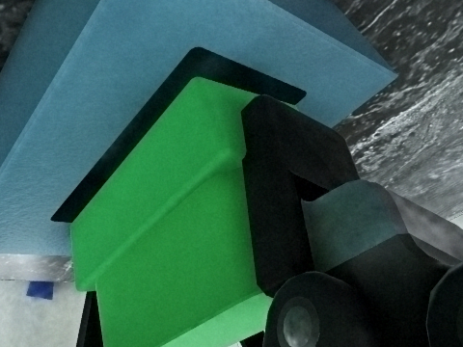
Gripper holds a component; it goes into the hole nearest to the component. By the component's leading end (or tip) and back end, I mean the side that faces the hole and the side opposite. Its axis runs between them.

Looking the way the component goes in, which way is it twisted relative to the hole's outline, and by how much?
Counterclockwise, 3°

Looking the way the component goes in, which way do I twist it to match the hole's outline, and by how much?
Clockwise, 3°

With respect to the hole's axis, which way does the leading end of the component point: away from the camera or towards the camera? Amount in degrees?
Towards, 1°

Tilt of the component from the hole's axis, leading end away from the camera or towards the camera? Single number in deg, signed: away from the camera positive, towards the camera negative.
-1

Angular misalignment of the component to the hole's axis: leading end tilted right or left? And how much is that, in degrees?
0°

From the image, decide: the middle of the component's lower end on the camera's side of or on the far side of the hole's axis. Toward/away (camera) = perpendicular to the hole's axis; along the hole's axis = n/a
Far side

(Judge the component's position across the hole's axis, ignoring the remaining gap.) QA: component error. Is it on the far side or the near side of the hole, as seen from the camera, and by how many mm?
Far side, 4 mm

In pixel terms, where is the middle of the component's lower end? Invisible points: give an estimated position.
(171, 172)

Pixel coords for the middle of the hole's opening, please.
(167, 162)

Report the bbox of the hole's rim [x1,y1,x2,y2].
[48, 44, 309, 229]

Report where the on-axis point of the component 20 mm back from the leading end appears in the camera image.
(194, 245)

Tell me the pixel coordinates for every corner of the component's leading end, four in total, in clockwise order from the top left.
(194, 74), (298, 105), (158, 229), (68, 226)

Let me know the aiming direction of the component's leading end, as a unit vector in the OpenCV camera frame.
[-0.22, -0.75, 0.62]

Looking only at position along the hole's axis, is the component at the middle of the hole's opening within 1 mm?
Yes

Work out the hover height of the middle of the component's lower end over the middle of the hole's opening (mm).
1 mm

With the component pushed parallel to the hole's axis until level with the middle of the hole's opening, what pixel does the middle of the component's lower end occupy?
(170, 169)

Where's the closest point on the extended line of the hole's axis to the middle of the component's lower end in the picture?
(167, 164)

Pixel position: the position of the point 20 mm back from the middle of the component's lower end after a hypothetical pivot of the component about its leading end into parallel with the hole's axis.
(193, 245)
